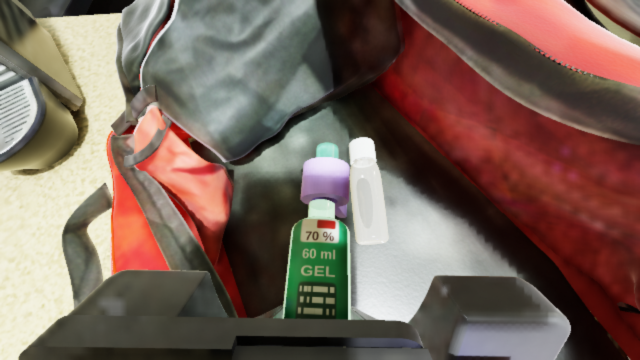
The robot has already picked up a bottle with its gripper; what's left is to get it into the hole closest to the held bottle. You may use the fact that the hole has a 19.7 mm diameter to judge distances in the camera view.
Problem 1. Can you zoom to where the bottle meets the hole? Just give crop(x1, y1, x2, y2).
crop(240, 170, 400, 330)
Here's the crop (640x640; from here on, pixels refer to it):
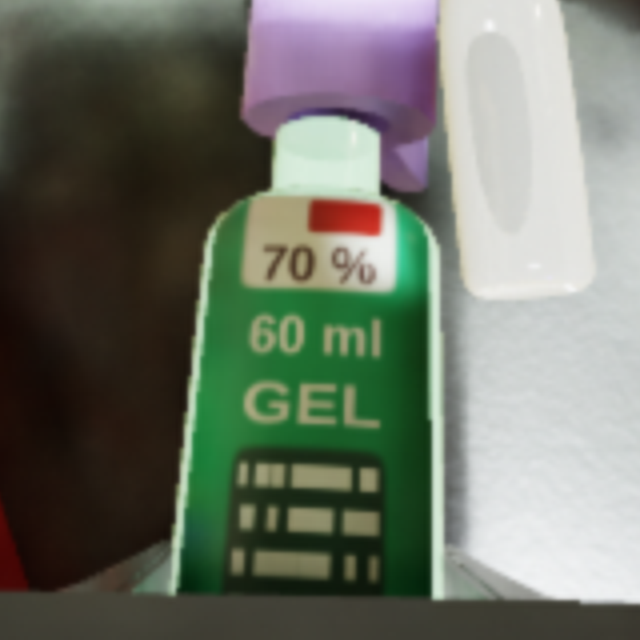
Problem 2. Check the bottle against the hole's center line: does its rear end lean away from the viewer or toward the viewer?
toward
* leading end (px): (327, 140)
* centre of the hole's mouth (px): (338, 124)
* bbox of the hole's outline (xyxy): [286, 107, 391, 139]
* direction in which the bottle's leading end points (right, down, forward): [0.05, -0.86, 0.51]
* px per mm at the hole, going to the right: 5.3
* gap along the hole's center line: 4.3 mm
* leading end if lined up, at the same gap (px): (337, 146)
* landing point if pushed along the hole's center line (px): (329, 117)
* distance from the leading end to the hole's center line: 4.3 mm
